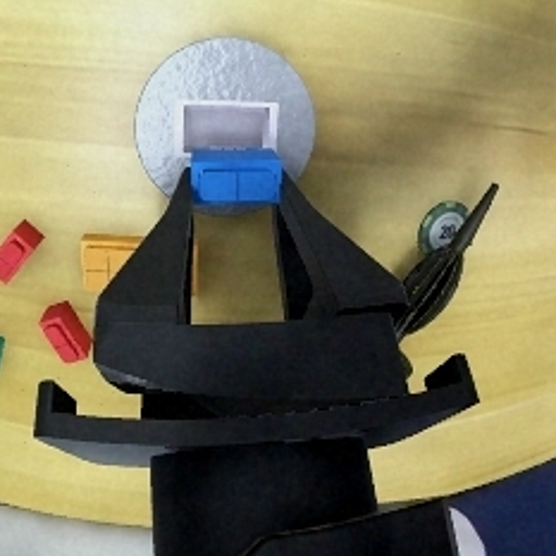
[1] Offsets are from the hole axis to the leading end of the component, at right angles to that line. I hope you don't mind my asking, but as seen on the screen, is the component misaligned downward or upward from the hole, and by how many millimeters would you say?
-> Downward, 11.8 mm
